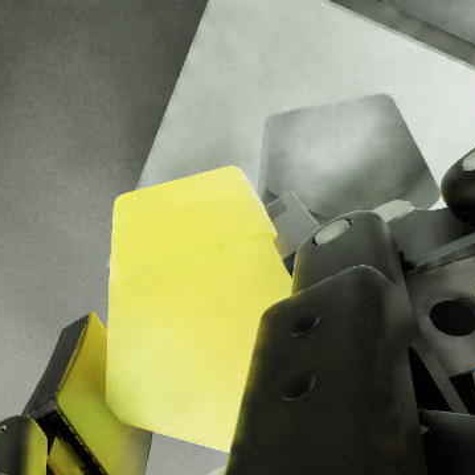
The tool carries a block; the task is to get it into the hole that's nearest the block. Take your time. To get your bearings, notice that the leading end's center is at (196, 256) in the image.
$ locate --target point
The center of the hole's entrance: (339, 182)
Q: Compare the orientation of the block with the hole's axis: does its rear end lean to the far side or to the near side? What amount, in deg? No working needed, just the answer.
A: Near side, 8 degrees
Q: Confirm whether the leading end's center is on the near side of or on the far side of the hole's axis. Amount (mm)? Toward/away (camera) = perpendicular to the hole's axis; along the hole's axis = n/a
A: Far side, 14 mm
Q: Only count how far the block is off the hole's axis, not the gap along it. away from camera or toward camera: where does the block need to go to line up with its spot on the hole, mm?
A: toward camera, 14 mm
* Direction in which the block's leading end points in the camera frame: [-0.09, -0.36, 0.93]
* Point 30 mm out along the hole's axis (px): (334, 235)
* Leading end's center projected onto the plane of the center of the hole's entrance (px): (221, 204)
